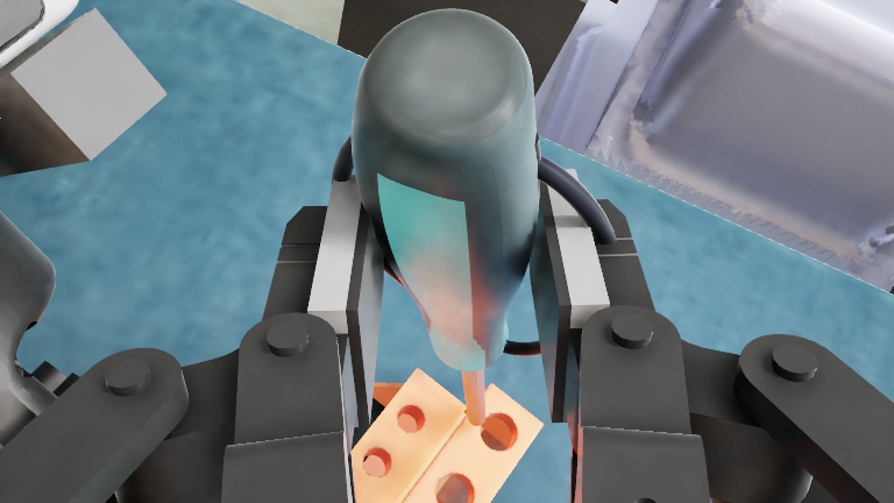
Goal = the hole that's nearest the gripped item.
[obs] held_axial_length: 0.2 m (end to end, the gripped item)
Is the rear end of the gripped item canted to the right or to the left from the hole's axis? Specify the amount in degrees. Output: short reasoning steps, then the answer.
Leading end at [477, 423]
50 mm back along its center line: [473, 383]
If it were straight, that would be at [520, 385]
The difference has a component of 45.2 px to the left
At about 3.52 px/mm, that's 45.2 / 3.52 = 12.8 mm
Its rear end leans asin(12.8 / 50) = 15° that way, so its leading end points to the right
So: 15 degrees left

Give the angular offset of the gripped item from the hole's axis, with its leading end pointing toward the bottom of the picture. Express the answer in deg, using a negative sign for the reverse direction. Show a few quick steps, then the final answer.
Leading end at [477, 423]
50 mm back along its center line: [473, 383]
If it were straight, that would be at [520, 385]
The difference has a component of 1.8 px toward the top of the picture
At about 3.56 px/mm, that's 1.8 / 3.56 = 0.5 mm
Its rear end leans asin(0.5 / 50) = 1° that way, so its leading end points toward the bottom of the picture
So: 1

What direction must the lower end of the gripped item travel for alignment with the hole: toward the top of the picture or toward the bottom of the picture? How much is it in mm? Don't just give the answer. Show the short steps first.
Leading end at [477, 423], hole at [499, 431]
Gap along the axis ≈ 2.7 mm
Pushed straight in, it lands at [475, 424]
Its miss has a component of 5.7 px toward the top of the picture
Scale that way ≈ 3.04 px/mm
Offset = 5.7 / 3.04 = 1.9 mm
So: 1.9 mm down

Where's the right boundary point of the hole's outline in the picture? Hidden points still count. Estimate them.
[517, 432]

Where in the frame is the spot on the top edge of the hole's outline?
[498, 412]

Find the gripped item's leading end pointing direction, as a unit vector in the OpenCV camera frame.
[0.05, 0.39, 0.92]

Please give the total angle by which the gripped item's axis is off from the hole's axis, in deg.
15
